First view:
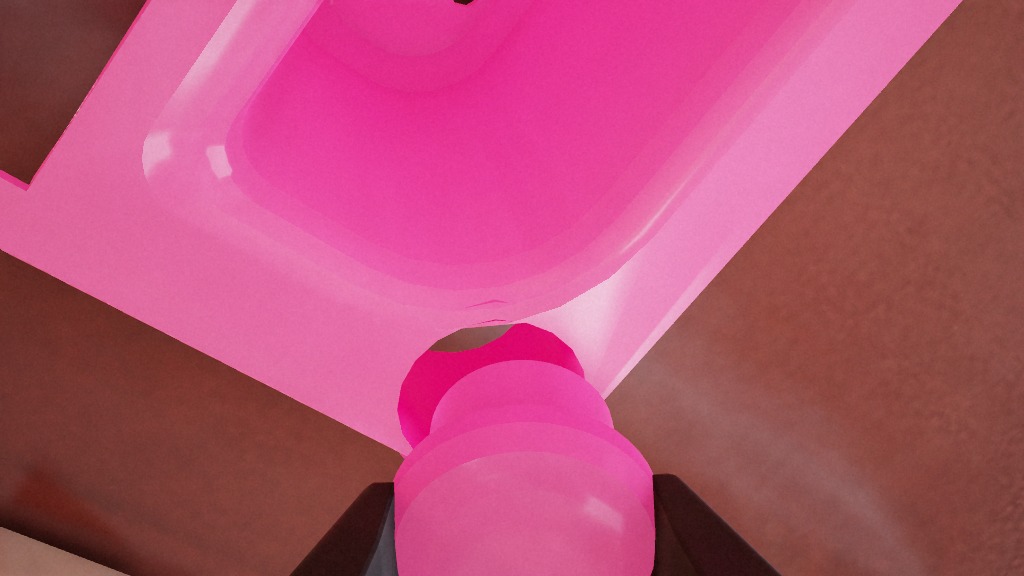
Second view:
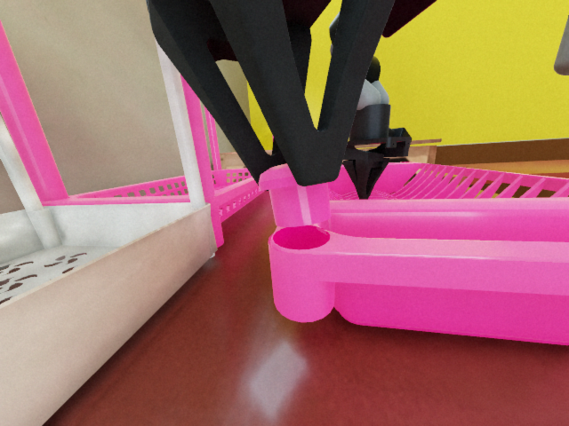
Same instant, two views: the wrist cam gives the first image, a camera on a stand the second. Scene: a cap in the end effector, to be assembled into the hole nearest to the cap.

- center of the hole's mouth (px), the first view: (493, 401)
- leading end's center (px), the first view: (521, 436)
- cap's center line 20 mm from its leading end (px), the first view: (525, 555)
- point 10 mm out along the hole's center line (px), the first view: (508, 448)
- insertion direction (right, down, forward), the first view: [-0.20, -0.47, 0.86]
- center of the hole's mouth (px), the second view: (301, 236)
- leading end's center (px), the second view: (303, 219)
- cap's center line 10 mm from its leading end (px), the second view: (299, 195)
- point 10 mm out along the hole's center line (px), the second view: (300, 213)
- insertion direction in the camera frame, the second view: [0.06, 0.95, 0.29]
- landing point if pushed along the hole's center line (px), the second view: (303, 237)
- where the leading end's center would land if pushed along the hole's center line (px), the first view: (509, 400)

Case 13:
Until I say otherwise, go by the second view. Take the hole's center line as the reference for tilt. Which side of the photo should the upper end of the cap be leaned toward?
The right.

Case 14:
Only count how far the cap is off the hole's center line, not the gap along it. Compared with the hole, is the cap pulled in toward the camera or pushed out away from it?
Pulled in

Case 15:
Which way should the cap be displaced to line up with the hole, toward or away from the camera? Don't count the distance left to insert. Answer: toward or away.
away

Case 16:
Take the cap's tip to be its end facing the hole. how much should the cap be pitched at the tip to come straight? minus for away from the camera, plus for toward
-8.6°
